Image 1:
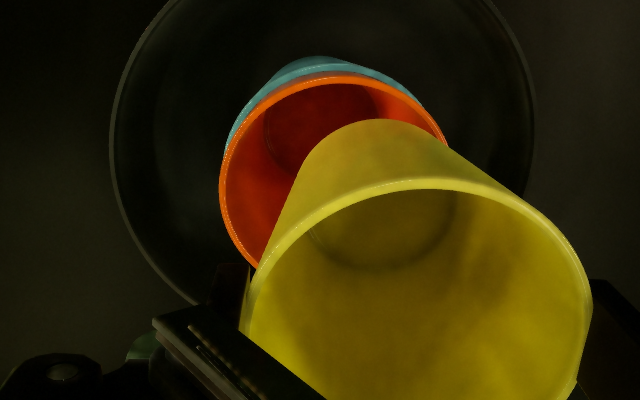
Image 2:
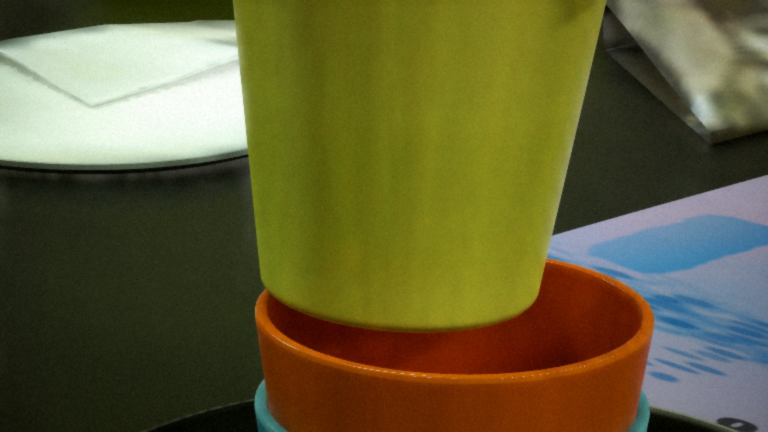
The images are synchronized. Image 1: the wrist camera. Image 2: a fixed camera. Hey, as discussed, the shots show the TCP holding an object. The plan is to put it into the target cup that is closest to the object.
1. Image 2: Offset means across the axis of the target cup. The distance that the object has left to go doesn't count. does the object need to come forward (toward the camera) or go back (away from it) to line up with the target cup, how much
forward, 6.2 mm
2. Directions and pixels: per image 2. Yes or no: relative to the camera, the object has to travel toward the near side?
Yes
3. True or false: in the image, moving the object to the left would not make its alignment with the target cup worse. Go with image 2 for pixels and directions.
False
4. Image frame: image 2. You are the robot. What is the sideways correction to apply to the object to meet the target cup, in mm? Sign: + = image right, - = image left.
+11.1 mm
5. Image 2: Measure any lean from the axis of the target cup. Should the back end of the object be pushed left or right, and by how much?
Left, 2.5°
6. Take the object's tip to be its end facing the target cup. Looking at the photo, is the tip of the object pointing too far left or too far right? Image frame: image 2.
It's pointing too far left.
